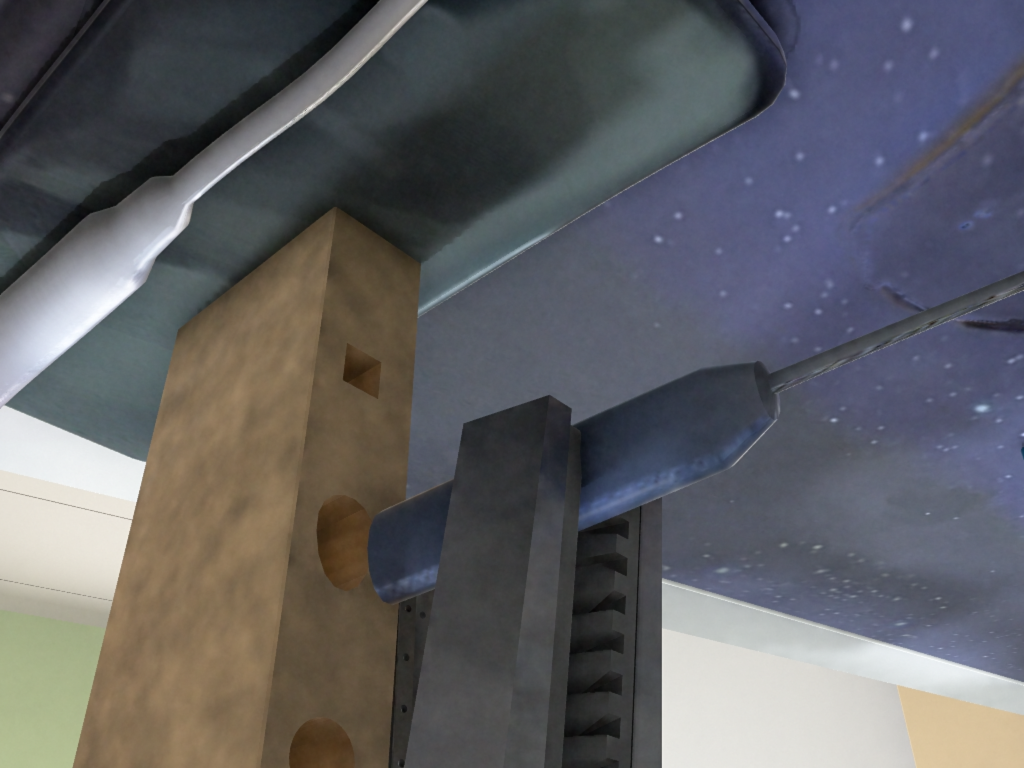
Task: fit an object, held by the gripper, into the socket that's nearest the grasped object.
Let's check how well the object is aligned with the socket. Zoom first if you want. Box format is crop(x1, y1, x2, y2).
crop(120, 178, 710, 768)
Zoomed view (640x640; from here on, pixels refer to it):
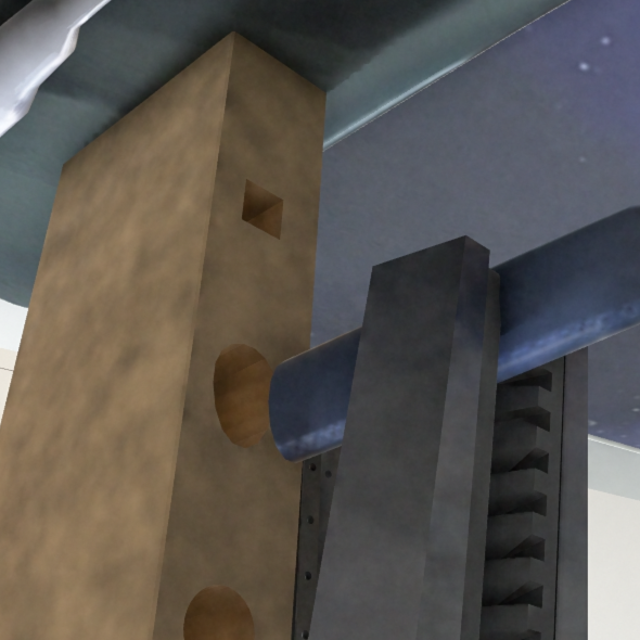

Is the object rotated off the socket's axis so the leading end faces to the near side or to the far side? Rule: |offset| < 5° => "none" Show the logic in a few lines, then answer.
If it were straight, the object would be seen about 46° from end-on
It's seen about 45° from end-on
Its tail end leans 46 - 45 = 1° to the near side, so its leading end points to the far side
Final answer: none

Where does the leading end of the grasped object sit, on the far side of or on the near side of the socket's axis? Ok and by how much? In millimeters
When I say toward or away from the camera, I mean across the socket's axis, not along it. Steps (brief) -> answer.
Leading end at (290, 412), socket at (244, 394)
Gap along the axis ≈ 10.8 mm
Pushed straight in, it lands at (231, 437)
Its miss has a component of 28.9 px to the near side
Scale that way ≈ 6.06 px/mm
Offset = 28.9 / 6.06 = 4.8 mm
Final answer: 4.8 mm to the near side

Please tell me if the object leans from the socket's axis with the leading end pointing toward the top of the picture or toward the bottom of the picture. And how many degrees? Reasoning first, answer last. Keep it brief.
Leading end at (290, 412)
30 mm back along its center line: (490, 329)
If it were straight, that would be at (491, 326)
The difference has a component of 2.2 px toward the bottom of the picture
At about 10.06 px/mm, that's 2.2 / 10.06 = 0.2 mm
Its tail end leans asin(0.2 / 30) = 0° that way
Final answer: 0°

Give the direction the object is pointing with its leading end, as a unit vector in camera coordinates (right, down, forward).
[-0.73, 0.38, 0.56]

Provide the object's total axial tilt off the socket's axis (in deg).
1
